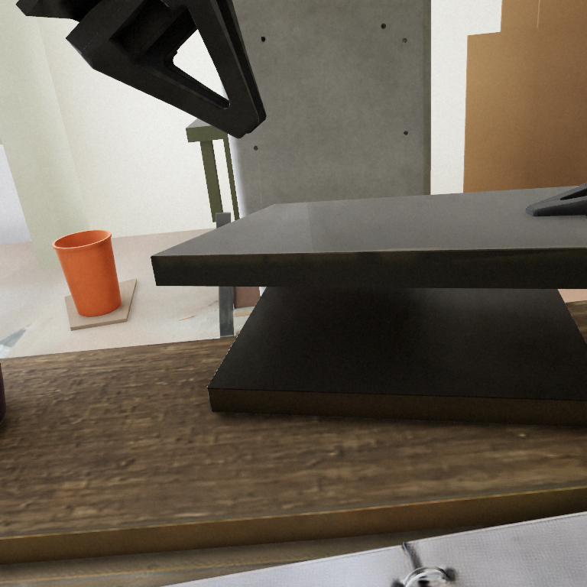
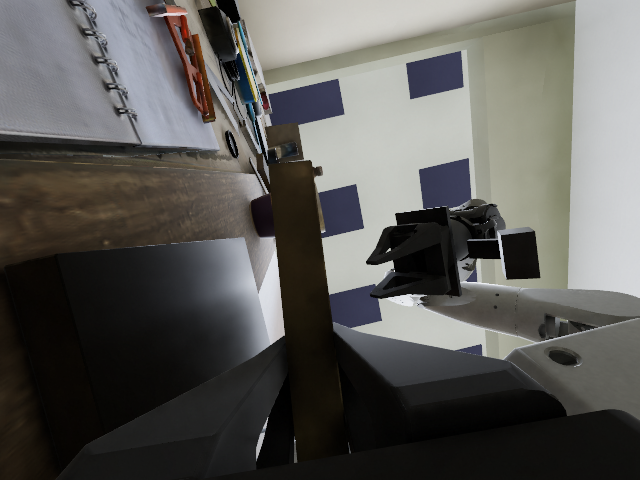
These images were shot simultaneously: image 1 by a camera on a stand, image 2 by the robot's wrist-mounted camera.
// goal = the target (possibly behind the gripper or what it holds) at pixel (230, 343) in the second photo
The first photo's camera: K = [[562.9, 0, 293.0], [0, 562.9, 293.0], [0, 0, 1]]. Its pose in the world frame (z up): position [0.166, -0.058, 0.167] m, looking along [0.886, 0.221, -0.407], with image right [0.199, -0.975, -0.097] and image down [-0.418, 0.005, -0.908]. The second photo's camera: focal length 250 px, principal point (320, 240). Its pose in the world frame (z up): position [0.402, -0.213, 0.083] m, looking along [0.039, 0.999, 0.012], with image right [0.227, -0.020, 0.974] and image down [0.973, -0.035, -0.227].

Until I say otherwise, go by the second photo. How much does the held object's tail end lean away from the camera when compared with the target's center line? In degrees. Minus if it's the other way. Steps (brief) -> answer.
If it were straight, the held object would be seen about 82° from end-on
It's seen about 87° from end-on
Its tail end leans 87 - 82 = 5° away from the camera, so its leading end points toward the camera
=> +5
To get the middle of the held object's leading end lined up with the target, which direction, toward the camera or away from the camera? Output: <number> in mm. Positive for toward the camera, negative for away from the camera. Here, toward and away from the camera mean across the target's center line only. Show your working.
The second photo: leading end at (300, 327), target at (230, 343)
The first photo: leading end at (381, 246), target at (400, 323)
Let g be the gap along the axis, d the offset away from the second photo's camera, and s the offset downward in the second photo
s ≈ 0.8 mm
In the second photo it looks 47.1 mm out along the axis: 0.93 g + 0.38 d = 47.1
In the first photo it looks -9.1 mm across the axis (right is positive): -0.93 d + 0.38 s = -9.1
Solving: g = 46.5 mm, d = 10.1 mm
=> +10.1
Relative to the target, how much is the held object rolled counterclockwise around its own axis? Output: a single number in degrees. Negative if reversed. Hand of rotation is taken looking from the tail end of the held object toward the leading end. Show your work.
Across its leading end, its midline runs from (289, 225) to (312, 444)
Matched to the target, that would run from (287, 223) to (312, 429)
So it's rolled about 11° clockwise
=> -11
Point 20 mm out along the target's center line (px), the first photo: (399, 292)
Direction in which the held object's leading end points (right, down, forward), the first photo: [0.12, 0.95, 0.29]
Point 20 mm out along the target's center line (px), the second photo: (259, 336)
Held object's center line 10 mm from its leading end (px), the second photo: (314, 325)
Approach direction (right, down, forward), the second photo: [-0.97, 0.23, -0.01]
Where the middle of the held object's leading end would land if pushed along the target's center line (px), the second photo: (236, 343)
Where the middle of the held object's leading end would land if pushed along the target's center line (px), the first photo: (384, 320)
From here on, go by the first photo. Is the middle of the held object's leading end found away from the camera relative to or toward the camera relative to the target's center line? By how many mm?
Away, 4.7 mm
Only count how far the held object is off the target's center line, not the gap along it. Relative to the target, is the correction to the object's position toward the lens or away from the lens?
Toward the lens
